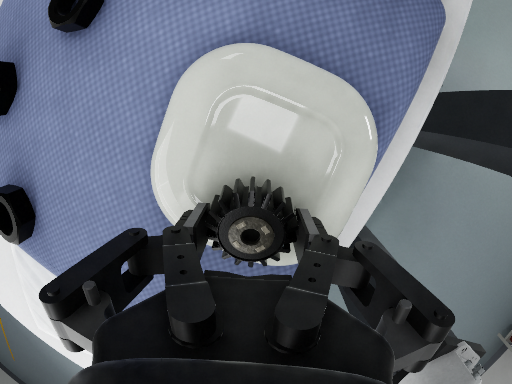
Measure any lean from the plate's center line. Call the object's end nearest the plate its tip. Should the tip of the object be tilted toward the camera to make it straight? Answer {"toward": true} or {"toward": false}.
{"toward": false}

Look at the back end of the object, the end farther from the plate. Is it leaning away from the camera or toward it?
Away

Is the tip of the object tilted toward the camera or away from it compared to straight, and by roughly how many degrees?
Toward the camera, 10°

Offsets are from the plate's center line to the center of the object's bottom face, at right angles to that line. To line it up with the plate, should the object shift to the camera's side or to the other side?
the camera's side

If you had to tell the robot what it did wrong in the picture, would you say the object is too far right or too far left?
I'd say it's too far left.

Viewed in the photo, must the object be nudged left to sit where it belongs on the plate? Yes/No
No
